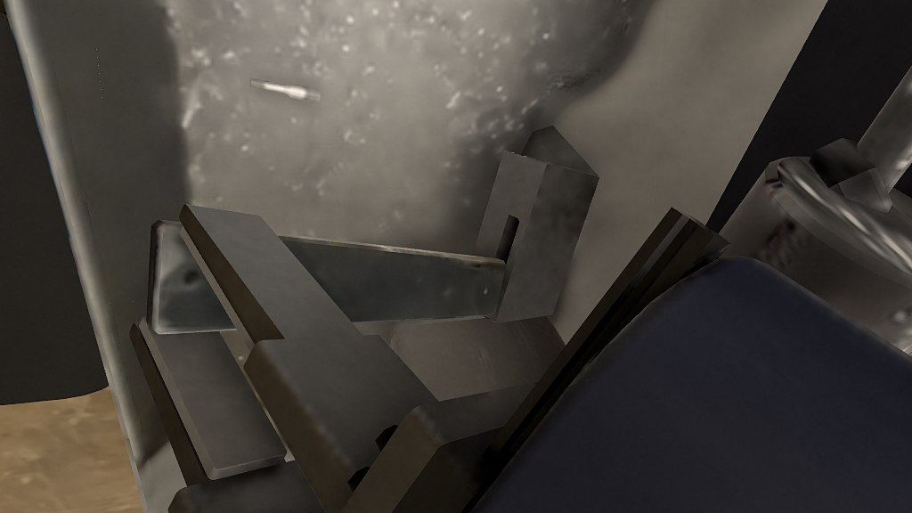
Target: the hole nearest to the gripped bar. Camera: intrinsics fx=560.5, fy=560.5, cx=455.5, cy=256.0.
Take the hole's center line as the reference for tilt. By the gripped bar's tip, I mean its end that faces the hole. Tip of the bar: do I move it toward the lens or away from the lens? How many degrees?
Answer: Away from the lens, 4°
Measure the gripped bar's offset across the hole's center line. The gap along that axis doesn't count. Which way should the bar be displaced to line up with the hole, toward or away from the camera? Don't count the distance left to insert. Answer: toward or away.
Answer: toward
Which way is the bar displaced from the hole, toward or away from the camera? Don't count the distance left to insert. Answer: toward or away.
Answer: away
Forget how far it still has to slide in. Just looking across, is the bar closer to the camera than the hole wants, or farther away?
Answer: farther away
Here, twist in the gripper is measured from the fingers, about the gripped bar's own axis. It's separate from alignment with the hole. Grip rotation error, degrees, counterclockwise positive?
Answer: +24°
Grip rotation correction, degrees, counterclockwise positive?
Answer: -24°
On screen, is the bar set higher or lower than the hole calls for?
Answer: lower
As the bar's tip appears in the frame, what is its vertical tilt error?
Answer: Tip tilted down
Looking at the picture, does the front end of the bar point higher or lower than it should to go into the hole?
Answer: lower
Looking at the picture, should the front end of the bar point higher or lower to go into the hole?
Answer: higher
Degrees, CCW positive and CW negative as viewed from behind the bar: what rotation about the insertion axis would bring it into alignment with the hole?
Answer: -8°
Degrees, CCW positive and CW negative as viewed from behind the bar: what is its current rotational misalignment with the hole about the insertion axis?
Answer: 8°
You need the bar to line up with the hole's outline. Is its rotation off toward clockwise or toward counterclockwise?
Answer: It's off toward counterclockwise.
